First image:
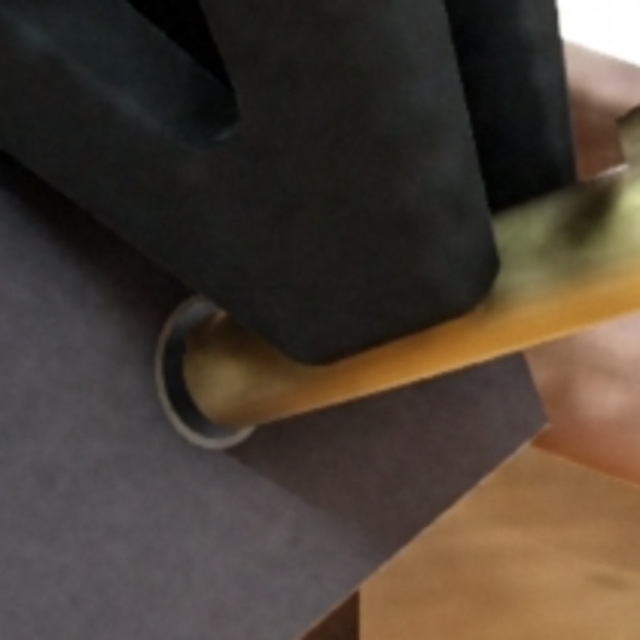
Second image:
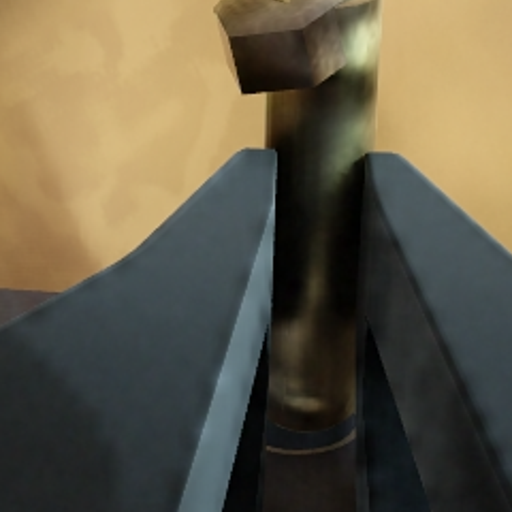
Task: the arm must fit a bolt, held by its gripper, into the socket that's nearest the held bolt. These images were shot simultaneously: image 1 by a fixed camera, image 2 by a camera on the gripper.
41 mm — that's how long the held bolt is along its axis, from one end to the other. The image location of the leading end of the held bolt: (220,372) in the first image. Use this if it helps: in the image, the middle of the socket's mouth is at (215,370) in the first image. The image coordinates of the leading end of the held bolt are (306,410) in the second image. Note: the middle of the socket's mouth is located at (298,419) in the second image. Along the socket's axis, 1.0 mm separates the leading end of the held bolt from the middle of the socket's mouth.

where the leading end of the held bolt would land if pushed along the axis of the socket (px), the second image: (306,419)
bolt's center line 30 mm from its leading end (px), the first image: (597,250)
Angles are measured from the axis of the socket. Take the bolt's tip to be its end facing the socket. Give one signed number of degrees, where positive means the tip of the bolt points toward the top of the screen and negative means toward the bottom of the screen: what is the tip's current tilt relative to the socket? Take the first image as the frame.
-4
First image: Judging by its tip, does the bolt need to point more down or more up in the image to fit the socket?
up
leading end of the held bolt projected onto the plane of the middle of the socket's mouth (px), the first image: (209,374)
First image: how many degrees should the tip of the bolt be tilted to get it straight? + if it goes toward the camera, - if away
+2°
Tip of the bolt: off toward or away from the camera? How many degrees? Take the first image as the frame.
Away, 2°
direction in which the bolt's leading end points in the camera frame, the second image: [-0.05, 0.91, 0.42]
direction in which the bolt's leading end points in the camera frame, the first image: [-0.73, 0.20, 0.66]
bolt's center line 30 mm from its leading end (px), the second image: (313,103)
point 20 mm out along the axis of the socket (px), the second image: (300,212)
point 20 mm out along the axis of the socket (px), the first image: (465,316)
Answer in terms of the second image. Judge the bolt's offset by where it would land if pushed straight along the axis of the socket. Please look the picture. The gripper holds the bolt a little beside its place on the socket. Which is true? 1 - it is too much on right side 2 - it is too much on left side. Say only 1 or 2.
1
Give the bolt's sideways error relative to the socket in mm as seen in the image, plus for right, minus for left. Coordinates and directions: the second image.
+1 mm
